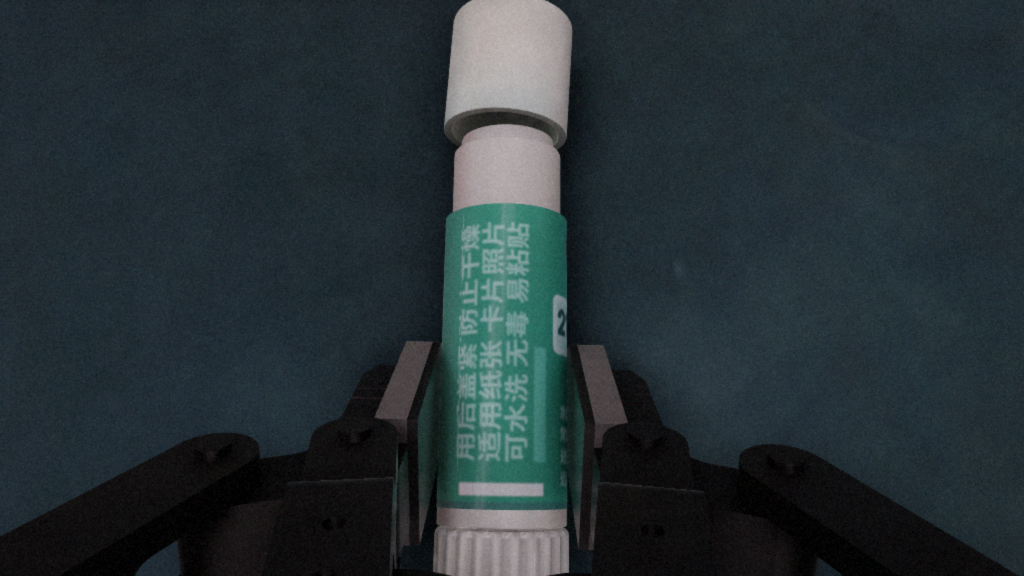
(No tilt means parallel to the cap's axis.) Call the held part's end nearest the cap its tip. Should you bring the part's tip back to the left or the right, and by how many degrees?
The right, 3°

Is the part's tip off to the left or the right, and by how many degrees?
The left, 3°

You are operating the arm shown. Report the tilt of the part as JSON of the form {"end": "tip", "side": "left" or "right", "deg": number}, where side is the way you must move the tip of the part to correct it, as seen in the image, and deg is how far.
{"end": "tip", "side": "right", "deg": 3}

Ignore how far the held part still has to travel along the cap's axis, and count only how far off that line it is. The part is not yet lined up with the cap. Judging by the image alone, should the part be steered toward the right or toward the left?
Toward the left

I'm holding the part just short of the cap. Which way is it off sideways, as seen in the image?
Right.

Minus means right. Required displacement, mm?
1 mm
